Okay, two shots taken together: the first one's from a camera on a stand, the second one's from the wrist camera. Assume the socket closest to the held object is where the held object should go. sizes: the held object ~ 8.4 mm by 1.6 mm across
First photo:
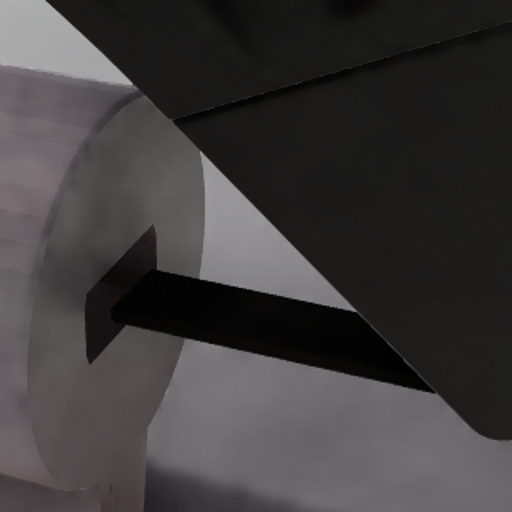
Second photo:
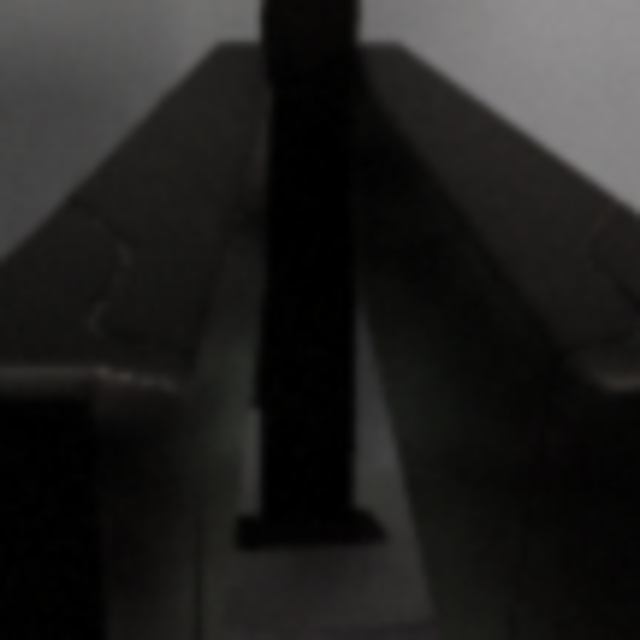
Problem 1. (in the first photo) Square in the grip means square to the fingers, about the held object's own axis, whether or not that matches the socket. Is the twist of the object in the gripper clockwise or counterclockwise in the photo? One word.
counterclockwise
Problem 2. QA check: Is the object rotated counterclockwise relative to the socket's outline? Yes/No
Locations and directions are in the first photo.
No
